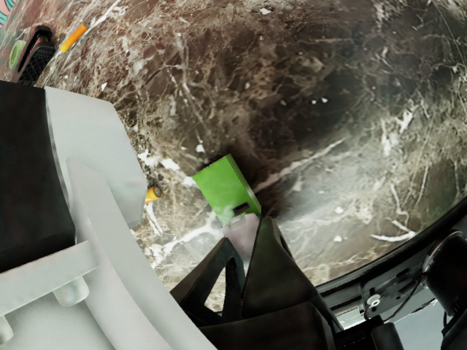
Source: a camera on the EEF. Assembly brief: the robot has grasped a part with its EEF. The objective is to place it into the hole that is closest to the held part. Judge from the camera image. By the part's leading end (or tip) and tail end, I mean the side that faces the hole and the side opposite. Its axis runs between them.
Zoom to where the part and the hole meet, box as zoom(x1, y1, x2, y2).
zoom(200, 180, 300, 280)
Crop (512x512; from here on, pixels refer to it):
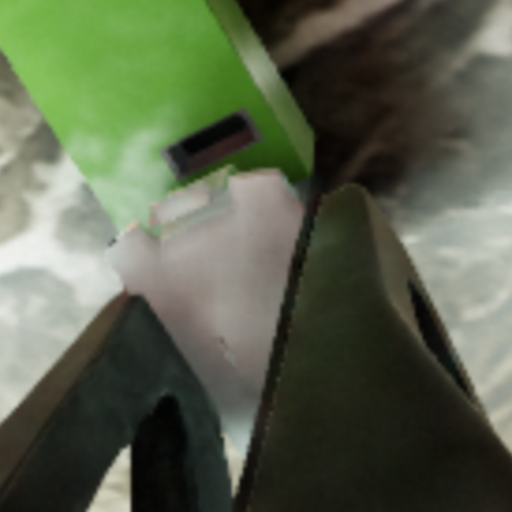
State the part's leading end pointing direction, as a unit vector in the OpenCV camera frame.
[0.16, -0.23, 0.96]
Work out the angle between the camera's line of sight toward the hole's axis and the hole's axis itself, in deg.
25
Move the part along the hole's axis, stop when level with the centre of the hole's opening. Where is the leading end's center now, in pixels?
(205, 164)
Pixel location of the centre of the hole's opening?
(210, 144)
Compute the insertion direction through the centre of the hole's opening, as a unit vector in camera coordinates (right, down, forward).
[0.16, -0.25, 0.96]
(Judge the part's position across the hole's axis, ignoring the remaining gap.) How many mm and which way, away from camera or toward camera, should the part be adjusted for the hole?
3.0 mm toward the camera.
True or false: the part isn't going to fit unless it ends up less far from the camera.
True
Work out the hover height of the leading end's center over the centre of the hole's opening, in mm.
5.9
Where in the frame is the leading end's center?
(199, 184)
